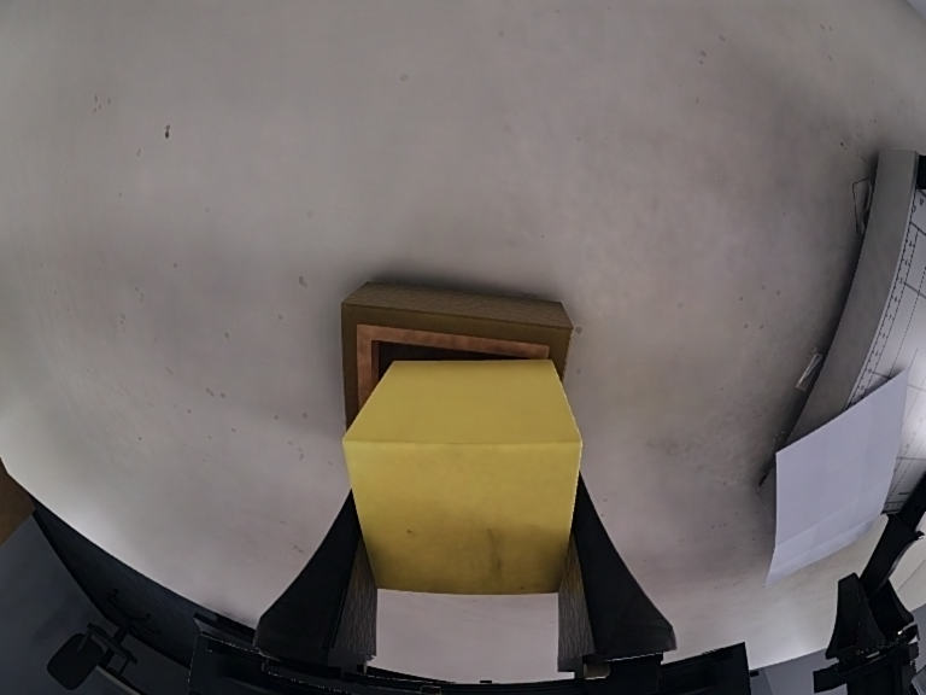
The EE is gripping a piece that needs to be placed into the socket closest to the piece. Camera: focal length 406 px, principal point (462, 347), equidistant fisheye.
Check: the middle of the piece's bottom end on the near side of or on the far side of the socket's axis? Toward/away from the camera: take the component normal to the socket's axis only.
far side
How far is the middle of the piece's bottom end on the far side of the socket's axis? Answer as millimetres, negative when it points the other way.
1.7
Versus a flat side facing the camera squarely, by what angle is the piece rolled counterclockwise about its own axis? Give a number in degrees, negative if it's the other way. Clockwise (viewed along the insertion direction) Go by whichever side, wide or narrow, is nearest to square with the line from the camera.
6
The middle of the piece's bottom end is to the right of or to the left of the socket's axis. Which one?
right
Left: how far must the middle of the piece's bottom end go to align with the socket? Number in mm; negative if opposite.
12.2
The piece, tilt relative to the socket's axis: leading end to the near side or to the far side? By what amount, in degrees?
5° to the far side
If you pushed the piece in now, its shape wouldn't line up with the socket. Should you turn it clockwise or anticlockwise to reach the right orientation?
Turn it clockwise.
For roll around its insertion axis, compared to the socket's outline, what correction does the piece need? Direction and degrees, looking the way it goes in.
Clockwise 7°
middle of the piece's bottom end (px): (473, 429)
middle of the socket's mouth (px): (445, 417)
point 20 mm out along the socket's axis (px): (438, 446)
